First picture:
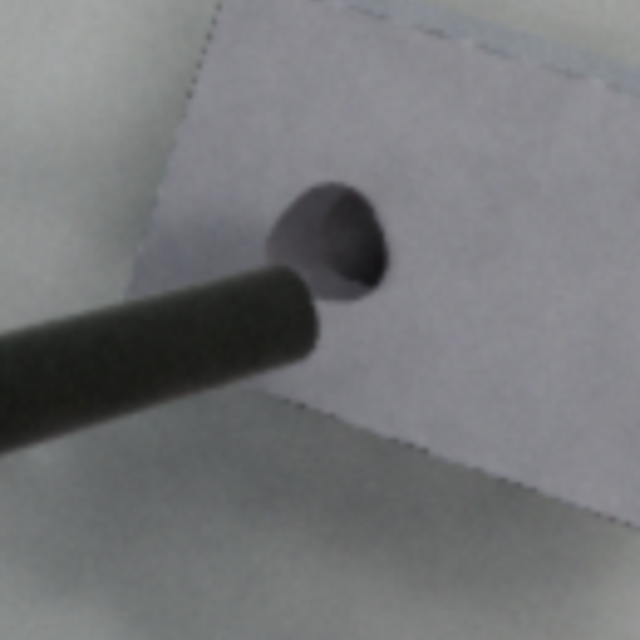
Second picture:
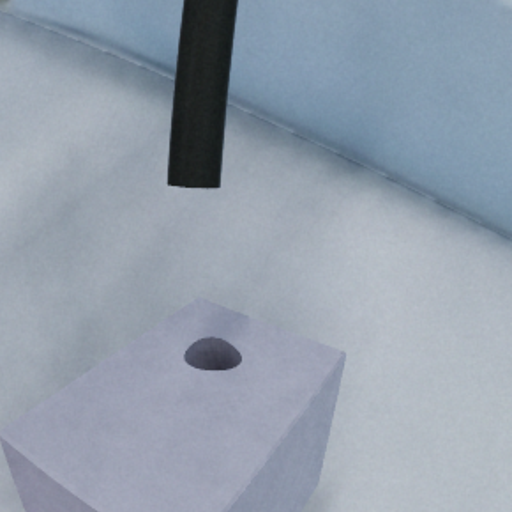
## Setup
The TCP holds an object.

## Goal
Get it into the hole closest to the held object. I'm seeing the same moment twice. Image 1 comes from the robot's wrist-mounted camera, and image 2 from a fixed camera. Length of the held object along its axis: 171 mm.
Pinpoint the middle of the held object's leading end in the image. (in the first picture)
(271, 316)

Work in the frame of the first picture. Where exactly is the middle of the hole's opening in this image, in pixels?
(328, 245)

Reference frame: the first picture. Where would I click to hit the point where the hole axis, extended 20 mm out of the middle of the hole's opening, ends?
(260, 260)

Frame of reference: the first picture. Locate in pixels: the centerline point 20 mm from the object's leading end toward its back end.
(139, 354)

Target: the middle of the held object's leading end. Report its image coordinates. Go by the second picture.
(193, 184)

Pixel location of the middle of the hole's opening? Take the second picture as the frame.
(212, 354)

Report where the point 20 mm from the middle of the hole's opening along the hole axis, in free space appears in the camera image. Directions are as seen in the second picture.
(219, 241)

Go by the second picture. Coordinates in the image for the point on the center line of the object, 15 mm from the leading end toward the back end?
(202, 72)

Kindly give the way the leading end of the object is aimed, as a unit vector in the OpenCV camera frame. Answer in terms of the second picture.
[-0.10, 0.98, 0.19]

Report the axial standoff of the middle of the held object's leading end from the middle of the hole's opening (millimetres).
28.9

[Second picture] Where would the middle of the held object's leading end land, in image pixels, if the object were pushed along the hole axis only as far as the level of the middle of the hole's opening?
(187, 360)

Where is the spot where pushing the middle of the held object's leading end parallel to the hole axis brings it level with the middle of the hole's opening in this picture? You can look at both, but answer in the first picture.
(368, 289)

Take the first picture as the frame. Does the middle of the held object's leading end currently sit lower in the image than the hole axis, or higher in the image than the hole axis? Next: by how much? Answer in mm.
3.3 mm lower

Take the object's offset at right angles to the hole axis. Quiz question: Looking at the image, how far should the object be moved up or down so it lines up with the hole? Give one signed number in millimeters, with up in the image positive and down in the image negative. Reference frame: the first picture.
+3.3 mm

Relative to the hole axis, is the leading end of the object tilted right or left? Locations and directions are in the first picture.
Right

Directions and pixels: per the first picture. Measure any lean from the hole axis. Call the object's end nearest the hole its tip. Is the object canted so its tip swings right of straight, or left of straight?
Right

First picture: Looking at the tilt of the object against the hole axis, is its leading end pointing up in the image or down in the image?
Up

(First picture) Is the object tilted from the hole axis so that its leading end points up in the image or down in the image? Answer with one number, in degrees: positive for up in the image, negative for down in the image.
+3.3

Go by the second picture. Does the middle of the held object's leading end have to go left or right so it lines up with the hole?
Right
